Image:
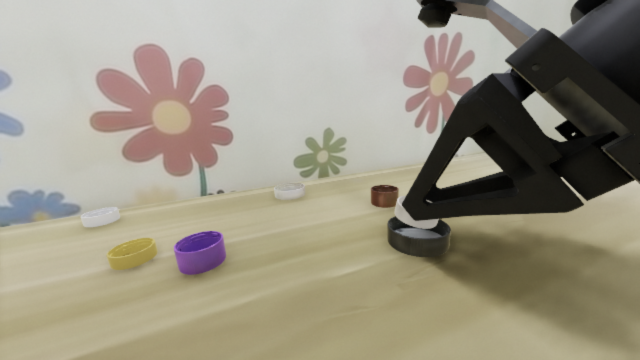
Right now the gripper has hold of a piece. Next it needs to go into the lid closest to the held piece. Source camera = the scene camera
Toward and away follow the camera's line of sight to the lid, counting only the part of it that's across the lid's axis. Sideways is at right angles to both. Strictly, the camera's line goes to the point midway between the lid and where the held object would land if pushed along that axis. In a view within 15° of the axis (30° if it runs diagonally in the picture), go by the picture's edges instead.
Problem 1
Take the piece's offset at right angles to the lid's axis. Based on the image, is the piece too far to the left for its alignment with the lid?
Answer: Yes
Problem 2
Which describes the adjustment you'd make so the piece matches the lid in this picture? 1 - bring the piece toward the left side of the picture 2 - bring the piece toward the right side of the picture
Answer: 2
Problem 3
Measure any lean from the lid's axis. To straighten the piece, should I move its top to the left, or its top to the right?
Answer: Top to the left
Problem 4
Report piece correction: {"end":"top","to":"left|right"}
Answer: {"end":"top","to":"left"}
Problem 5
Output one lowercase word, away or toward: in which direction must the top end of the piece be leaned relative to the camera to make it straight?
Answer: away
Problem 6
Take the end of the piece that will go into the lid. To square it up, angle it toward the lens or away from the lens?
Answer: Toward the lens
